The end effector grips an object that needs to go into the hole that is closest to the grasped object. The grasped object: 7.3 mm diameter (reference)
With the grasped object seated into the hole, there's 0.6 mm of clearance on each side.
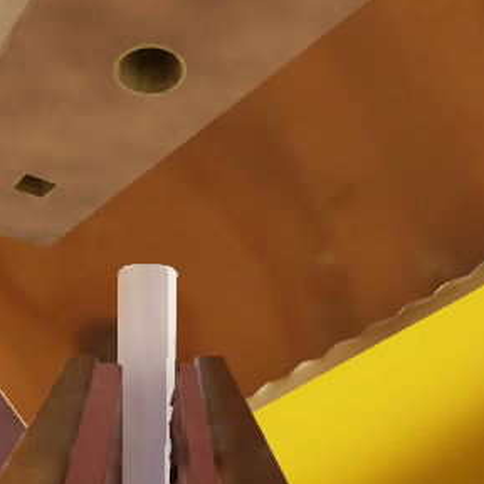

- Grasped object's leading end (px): [147, 269]
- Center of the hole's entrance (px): [149, 72]
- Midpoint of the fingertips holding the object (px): [145, 441]
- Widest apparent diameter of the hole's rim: 65 px
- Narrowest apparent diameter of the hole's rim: 46 px
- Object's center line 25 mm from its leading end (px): [144, 467]
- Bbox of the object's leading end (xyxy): [118, 263, 176, 274]
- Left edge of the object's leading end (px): [118, 268]
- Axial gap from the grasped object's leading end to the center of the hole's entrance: 26 mm
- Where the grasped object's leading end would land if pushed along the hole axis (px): [148, 63]
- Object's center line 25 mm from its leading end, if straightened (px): [146, 469]
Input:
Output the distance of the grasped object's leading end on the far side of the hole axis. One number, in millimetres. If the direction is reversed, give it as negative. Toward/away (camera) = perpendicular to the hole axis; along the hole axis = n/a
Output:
-2
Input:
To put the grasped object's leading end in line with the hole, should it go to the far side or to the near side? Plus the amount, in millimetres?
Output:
Far side, 2 mm
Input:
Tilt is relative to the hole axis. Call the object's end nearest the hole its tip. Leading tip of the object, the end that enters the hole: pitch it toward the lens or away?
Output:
Away
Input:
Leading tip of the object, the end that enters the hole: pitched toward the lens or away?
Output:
Toward the lens
